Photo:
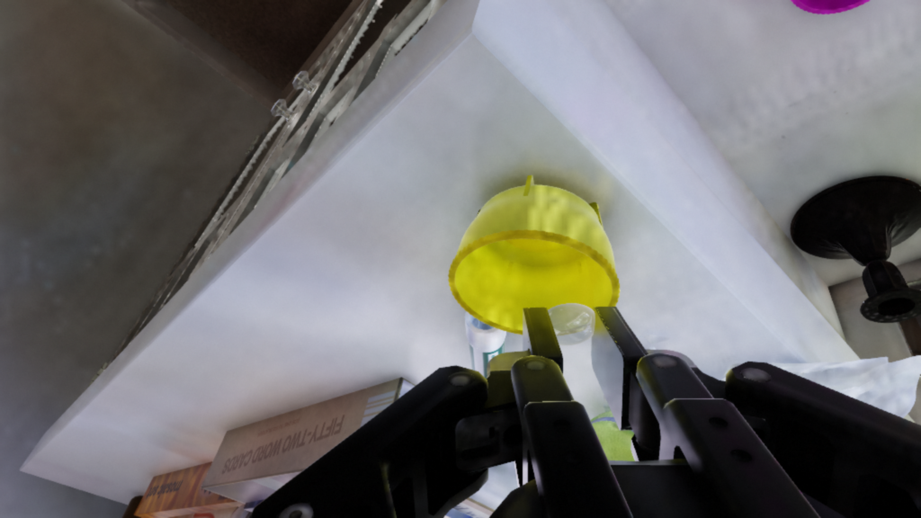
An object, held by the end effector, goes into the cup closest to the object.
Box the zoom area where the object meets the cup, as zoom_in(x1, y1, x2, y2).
zoom_in(330, 48, 800, 518)
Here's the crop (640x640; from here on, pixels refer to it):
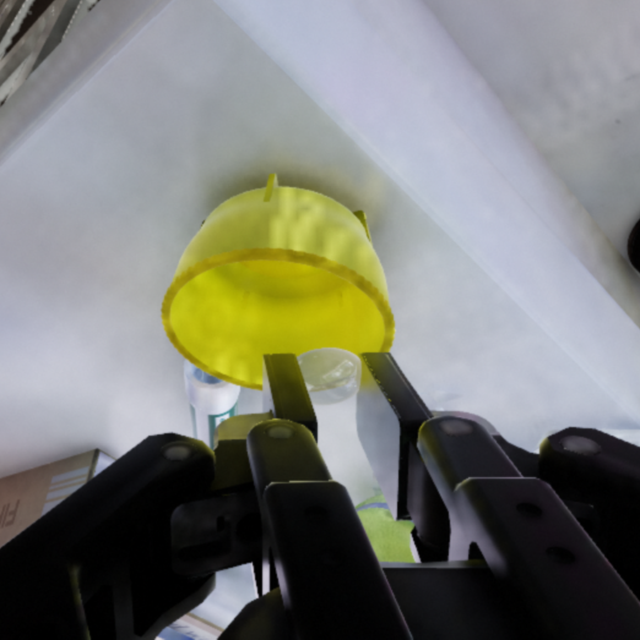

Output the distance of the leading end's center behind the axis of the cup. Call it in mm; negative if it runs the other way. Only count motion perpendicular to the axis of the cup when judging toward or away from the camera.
-2.6

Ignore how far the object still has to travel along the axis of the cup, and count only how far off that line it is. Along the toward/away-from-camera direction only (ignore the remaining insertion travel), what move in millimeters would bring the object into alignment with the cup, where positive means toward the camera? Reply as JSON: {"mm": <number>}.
{"mm": -2.6}

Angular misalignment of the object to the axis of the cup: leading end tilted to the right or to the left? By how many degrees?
Left, 10°

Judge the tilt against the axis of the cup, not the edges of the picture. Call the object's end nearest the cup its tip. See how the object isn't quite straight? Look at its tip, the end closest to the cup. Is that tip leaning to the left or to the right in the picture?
Left

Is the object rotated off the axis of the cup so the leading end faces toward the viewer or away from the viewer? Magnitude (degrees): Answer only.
Away, 1°

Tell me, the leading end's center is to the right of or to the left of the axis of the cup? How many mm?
Right, 12.5 mm

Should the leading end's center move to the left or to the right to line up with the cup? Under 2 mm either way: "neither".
Left

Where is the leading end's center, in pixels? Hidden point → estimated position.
(323, 367)

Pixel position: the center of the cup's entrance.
(274, 332)

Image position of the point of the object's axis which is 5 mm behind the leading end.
(326, 384)

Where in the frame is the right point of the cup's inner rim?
(383, 342)

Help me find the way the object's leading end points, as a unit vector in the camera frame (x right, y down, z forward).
[0.00, -0.76, 0.65]

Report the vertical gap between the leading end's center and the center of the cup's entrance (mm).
11.0 mm

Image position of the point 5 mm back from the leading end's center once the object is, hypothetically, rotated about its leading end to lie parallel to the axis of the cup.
(322, 384)

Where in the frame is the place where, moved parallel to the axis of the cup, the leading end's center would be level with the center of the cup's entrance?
(325, 330)
